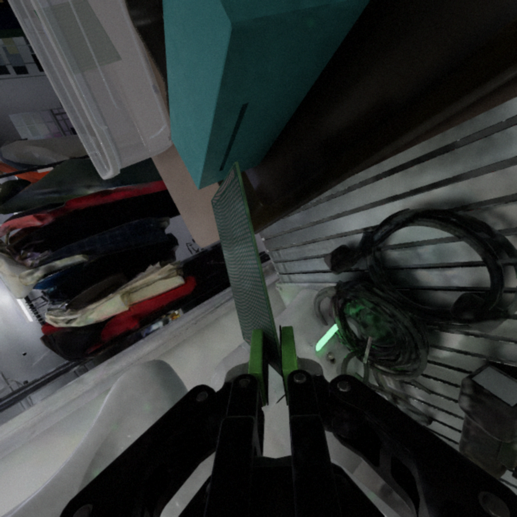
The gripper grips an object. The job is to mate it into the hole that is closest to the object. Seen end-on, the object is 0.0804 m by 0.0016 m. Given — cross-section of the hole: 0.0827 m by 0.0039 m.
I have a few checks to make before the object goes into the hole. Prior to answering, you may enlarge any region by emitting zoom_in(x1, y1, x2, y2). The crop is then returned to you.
zoom_in(30, 50, 350, 370)
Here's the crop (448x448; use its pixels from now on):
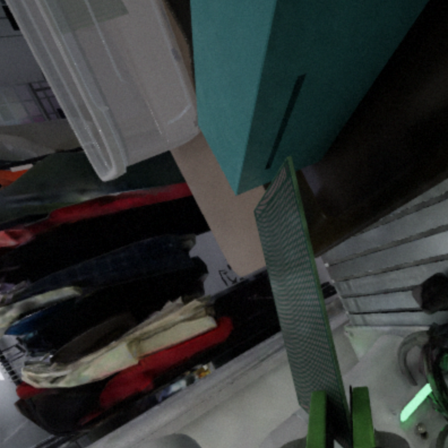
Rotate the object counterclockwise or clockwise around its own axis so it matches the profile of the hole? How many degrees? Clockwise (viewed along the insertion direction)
Counterclockwise, 1°
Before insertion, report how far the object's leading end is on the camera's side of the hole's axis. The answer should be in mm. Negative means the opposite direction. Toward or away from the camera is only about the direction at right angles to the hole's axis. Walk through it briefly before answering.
Leading end at (268, 189), hole at (280, 132)
Gap along the axis ≈ 21.5 mm
Pushed straight in, it lands at (246, 148)
Its miss has a component of 2.3 px closer to the camera
Scale that way ≈ 0.82 px/mm
Offset = 2.3 / 0.82 = 2.8 mm
Final answer: 2.8
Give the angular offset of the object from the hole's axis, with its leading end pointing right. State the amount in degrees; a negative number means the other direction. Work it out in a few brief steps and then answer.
Leading end at (268, 189)
50 mm back along its center line: (291, 289)
If it were straight, that would be at (316, 280)
The difference has a component of 25.7 px left
At about 2.02 px/mm, that's 25.7 / 2.02 = 12.7 mm
Its back end leans asin(12.7 / 50) = 15° that way, so its leading end points right
Final answer: 15
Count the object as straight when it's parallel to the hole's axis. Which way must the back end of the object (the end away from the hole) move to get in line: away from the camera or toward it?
Away from the camera
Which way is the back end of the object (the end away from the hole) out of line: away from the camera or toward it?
Toward it
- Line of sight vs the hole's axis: 69°
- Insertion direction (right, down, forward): [-0.46, -0.88, -0.07]
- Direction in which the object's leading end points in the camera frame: [-0.22, -0.97, -0.05]
